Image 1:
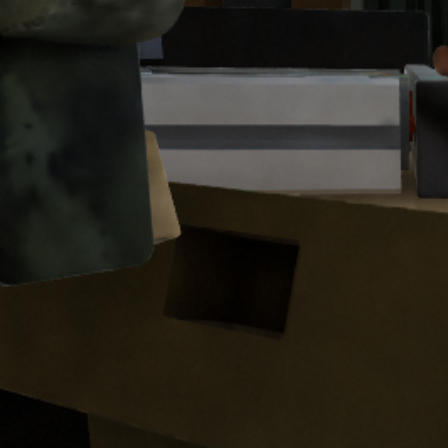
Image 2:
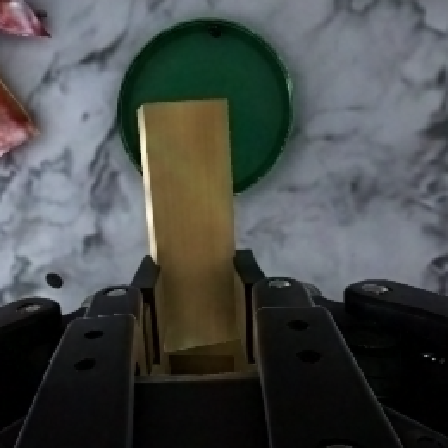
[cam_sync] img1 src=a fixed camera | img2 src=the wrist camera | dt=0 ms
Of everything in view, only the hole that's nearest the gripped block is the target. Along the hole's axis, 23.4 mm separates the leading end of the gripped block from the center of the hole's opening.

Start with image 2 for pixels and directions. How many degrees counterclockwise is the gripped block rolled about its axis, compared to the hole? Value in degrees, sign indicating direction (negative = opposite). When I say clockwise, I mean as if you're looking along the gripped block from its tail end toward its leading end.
20

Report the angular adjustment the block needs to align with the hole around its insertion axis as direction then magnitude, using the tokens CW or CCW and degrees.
CW 20

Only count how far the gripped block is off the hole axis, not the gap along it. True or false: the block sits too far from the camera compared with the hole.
False

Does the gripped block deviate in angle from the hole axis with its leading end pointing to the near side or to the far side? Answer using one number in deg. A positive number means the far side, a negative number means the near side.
-14

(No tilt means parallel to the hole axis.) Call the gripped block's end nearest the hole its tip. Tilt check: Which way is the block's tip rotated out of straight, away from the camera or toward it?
The tip is rotated 14° toward the camera.
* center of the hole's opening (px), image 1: x=228, y=279
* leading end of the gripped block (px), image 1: x=109, y=205
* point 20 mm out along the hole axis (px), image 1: x=126, y=263
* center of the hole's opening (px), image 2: x=199, y=370
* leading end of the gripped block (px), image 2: x=197, y=336
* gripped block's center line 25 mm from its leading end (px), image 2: x=192, y=265
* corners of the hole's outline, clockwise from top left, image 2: x=168, y=354, x=234, y=355, x=234, y=387, x=162, y=385
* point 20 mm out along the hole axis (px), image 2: x=195, y=328
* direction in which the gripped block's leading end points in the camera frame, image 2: [0.08, 0.98, 0.19]
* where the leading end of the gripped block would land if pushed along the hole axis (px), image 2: x=202, y=386
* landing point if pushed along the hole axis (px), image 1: x=230, y=232

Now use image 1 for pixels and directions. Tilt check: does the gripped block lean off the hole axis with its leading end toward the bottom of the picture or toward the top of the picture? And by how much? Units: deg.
up, 14 deg
